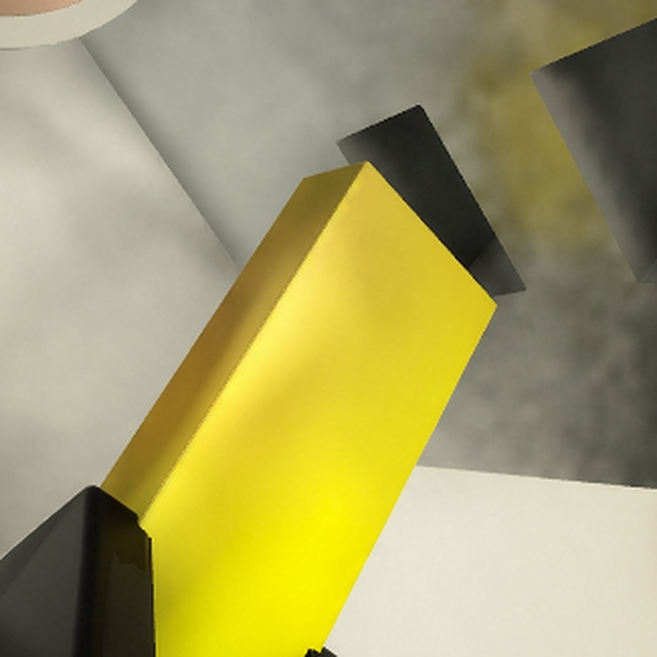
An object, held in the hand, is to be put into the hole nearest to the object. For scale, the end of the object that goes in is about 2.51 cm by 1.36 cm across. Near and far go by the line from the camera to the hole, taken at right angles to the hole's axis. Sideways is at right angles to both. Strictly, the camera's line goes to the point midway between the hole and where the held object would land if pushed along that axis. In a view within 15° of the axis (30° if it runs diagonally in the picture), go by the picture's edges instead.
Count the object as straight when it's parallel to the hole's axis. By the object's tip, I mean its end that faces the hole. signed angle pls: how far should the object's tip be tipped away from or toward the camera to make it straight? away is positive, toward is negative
+8°
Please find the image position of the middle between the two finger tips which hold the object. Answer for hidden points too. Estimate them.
(152, 637)
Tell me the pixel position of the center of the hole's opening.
(429, 214)
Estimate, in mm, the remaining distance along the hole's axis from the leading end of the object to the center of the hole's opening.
8.6 mm
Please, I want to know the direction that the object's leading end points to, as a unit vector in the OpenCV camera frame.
[0.50, -0.79, 0.36]
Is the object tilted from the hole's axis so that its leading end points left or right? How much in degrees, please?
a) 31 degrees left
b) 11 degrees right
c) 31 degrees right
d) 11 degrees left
d
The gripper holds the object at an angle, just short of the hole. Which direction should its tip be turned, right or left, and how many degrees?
Right, 11 degrees
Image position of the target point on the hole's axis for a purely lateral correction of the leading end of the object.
(391, 255)
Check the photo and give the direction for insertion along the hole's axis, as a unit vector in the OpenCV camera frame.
[0.62, -0.62, 0.48]
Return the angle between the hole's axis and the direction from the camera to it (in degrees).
50 degrees
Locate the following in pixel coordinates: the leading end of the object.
(402, 237)
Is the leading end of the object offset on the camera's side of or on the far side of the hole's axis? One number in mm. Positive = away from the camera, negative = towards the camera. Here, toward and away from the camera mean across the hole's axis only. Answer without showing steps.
-4.0
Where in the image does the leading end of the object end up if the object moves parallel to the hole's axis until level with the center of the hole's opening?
(441, 195)
